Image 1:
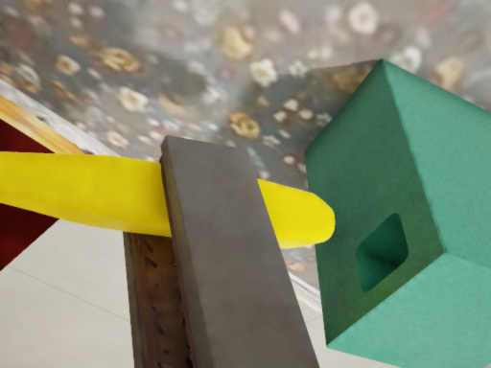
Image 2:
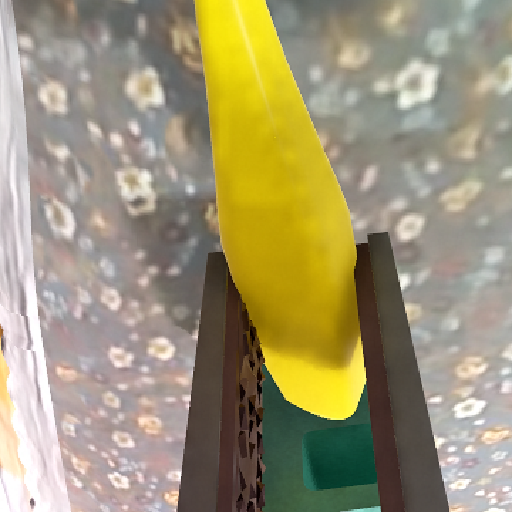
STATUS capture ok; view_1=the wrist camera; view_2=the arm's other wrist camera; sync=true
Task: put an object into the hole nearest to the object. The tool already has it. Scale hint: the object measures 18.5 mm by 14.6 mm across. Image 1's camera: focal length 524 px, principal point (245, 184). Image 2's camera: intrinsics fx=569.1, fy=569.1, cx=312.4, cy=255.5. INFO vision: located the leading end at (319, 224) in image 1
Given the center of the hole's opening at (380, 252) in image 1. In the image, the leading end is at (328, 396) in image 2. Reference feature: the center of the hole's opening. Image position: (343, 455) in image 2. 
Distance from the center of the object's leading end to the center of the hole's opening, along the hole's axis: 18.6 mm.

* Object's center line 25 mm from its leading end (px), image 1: (239, 212)
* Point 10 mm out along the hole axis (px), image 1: (350, 242)
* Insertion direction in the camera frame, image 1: [0.89, 0.32, 0.32]
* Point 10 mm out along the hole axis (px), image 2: (338, 431)
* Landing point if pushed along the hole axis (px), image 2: (337, 442)
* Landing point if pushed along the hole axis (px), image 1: (375, 244)
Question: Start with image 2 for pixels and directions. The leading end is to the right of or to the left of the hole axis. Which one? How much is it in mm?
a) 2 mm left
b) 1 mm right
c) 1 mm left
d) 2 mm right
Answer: c
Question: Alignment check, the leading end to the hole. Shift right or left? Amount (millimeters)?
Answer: 1 mm right
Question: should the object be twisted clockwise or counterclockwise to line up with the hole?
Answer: counterclockwise
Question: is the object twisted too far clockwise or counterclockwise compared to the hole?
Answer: clockwise
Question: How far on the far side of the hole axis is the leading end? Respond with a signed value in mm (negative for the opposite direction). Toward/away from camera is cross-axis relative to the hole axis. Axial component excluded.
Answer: +4
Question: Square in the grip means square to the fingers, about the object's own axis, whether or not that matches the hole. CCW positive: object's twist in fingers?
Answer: -24°
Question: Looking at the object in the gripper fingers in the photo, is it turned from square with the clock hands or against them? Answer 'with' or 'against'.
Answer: with
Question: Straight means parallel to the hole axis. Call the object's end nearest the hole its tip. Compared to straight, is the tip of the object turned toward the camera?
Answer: No
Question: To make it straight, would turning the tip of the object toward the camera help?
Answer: Yes
